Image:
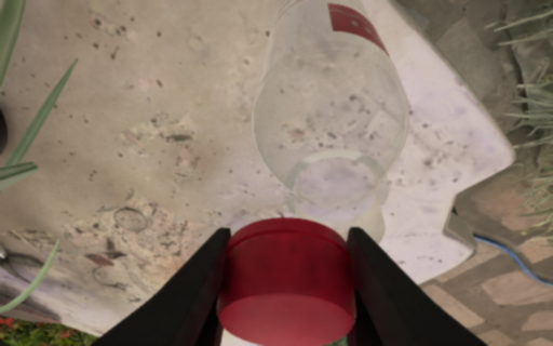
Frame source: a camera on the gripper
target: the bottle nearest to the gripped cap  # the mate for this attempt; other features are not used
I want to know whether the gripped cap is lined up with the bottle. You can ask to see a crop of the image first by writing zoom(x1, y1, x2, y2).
zoom(100, 26, 420, 346)
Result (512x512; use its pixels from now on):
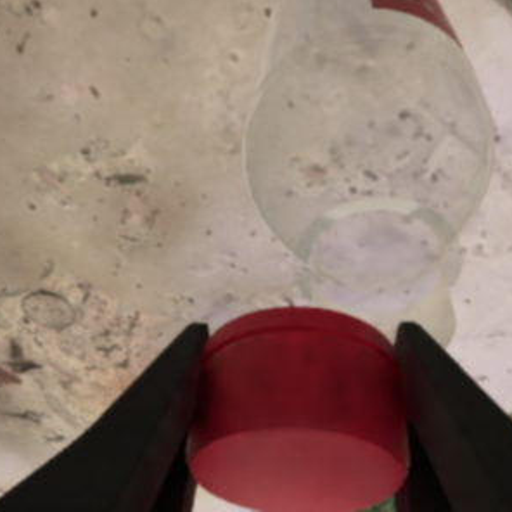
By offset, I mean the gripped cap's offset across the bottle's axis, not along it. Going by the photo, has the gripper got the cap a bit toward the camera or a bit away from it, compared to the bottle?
A bit toward the camera, 1.6 mm.
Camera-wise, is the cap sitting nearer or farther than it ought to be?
nearer
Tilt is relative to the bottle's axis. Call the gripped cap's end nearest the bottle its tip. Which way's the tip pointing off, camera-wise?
Toward the camera.
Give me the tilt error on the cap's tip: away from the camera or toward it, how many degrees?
Toward the camera, 4°
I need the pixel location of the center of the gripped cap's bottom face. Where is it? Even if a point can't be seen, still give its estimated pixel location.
(299, 367)
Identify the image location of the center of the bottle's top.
(382, 329)
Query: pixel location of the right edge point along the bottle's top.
(456, 328)
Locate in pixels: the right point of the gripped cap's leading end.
(398, 366)
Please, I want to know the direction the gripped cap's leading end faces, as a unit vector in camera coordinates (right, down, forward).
[0.05, -0.70, 0.72]
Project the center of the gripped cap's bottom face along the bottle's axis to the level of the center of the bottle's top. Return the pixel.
(301, 324)
